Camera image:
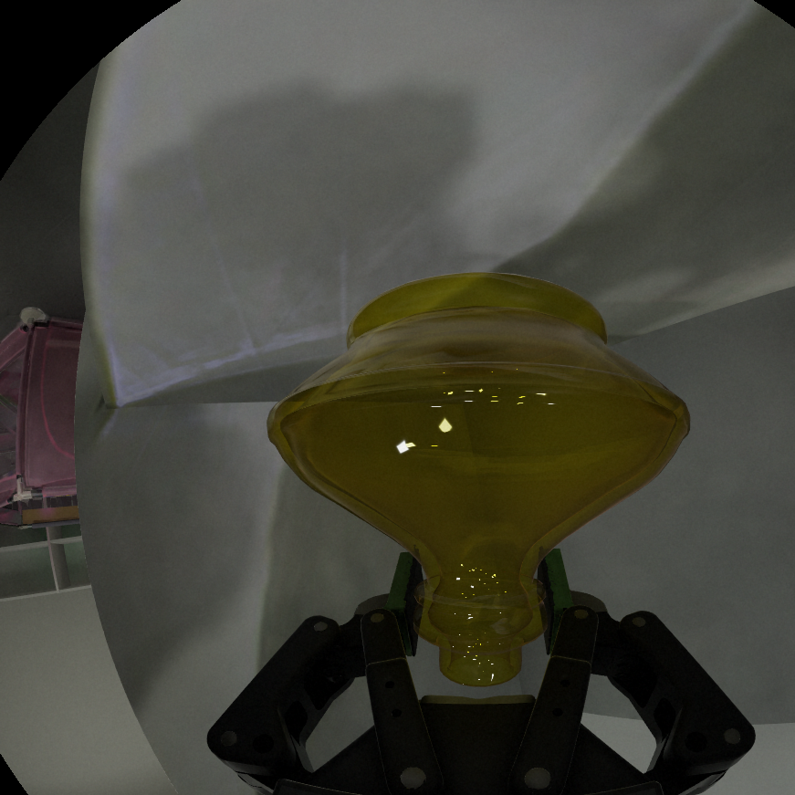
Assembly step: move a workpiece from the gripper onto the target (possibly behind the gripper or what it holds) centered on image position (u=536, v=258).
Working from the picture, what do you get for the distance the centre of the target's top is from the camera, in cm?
14.9 cm

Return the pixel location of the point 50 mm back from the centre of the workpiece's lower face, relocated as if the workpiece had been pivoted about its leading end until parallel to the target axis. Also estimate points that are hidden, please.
(506, 460)

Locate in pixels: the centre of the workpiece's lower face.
(476, 334)

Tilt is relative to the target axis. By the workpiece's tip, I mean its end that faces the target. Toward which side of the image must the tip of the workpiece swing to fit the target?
Left

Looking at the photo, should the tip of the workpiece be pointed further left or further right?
It should be pointed further left.

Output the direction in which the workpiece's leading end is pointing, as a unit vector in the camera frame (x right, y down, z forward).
[-0.01, -1.00, 0.04]

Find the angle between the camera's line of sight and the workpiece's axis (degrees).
67.6°

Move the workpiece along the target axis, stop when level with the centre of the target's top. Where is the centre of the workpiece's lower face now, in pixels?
(465, 291)

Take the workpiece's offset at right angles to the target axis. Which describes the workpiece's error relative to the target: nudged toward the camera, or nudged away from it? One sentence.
It's nudged away from the camera.

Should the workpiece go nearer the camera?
Yes
